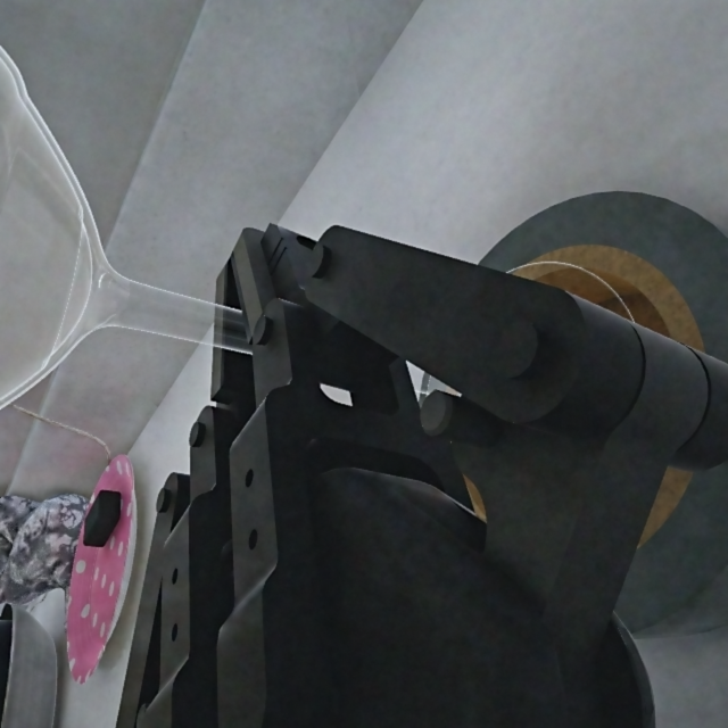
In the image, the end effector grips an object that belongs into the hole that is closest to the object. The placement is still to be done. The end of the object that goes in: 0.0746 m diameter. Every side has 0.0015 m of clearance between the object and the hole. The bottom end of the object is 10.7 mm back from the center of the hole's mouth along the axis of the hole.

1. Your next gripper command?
It's lined up and straight, so push it straight in.
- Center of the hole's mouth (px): [547, 404]
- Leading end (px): [520, 399]
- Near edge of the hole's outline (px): [676, 433]
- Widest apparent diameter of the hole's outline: 285 px
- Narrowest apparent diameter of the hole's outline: 222 px
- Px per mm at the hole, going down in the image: 3.6
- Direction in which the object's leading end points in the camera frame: [0.82, 0.19, 0.54]
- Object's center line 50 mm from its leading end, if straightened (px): [364, 363]
